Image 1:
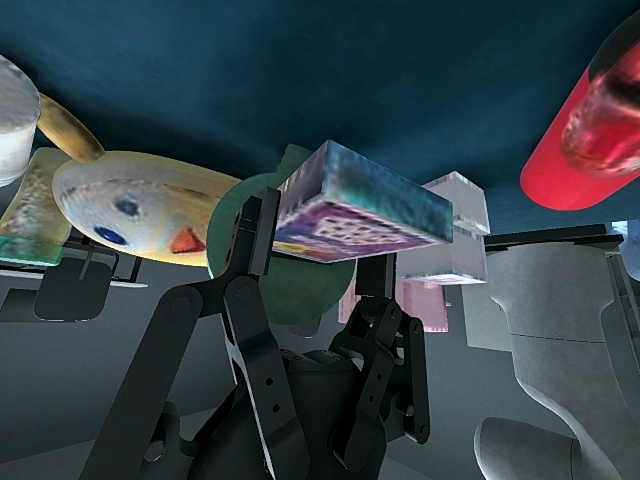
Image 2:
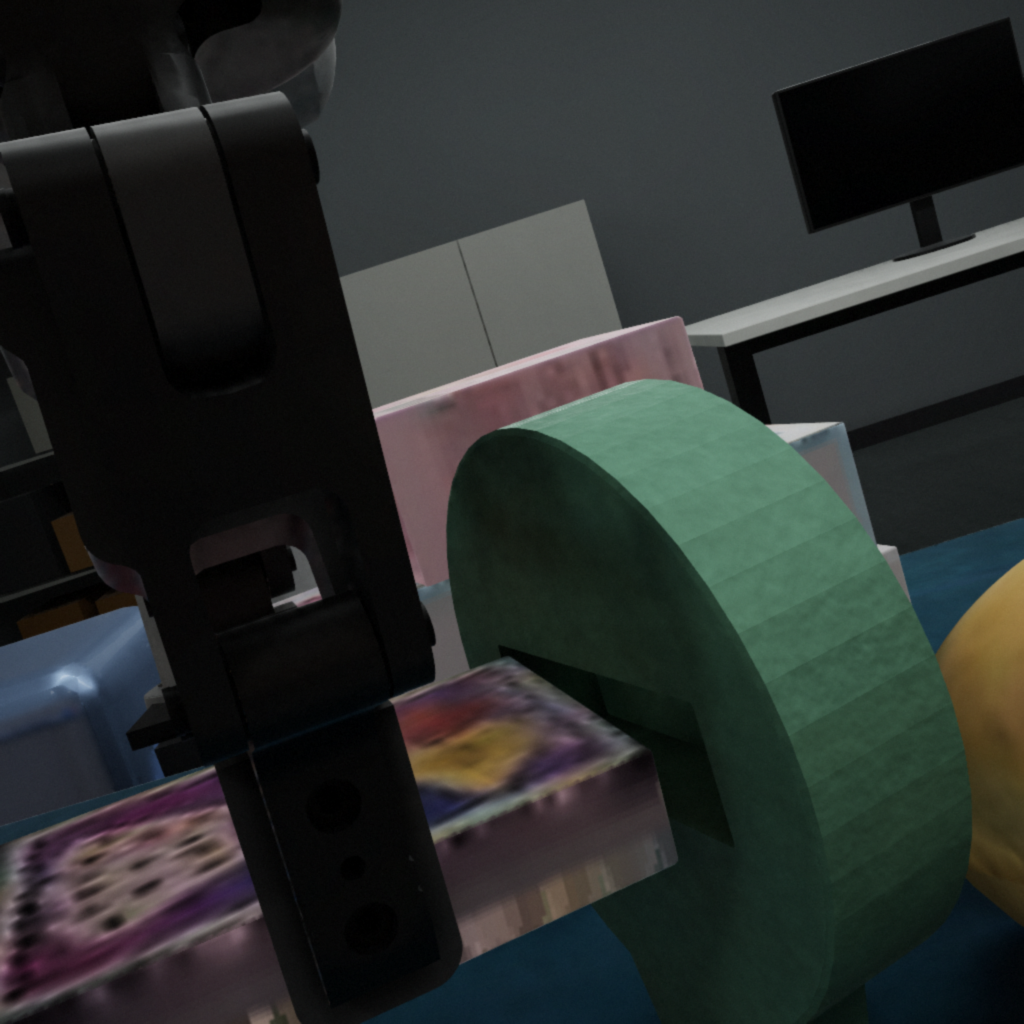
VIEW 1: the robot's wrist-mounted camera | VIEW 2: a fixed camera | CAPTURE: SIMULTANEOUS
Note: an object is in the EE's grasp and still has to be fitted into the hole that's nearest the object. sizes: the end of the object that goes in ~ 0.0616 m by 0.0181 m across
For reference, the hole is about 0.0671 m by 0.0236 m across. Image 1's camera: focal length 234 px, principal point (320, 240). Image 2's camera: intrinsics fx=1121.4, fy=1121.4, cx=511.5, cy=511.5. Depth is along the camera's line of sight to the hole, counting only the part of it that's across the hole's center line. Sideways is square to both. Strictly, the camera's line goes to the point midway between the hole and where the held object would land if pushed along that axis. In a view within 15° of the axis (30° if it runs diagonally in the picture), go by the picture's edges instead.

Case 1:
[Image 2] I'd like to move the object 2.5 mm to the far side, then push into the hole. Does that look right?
No. Tilt the object's back end 5° toward the bottom of the picture and 4° to the near side, pivoting on its leading end. Twist it 3° counterclockwise, as seen from its back end. Then make that move, and slide it straight in.
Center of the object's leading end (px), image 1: (290, 241)
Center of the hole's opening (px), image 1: (292, 243)
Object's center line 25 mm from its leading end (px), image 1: (307, 235)
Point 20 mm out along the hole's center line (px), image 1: (302, 236)
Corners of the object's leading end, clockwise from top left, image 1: (249, 216), (328, 240), (325, 263), (243, 244)
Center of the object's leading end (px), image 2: (586, 741)
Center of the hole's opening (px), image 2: (598, 731)
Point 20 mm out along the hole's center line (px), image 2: (499, 782)
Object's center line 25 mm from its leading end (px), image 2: (449, 797)
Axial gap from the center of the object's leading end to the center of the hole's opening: 4.0 mm
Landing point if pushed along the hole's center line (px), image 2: (605, 731)
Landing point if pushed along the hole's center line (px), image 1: (288, 243)
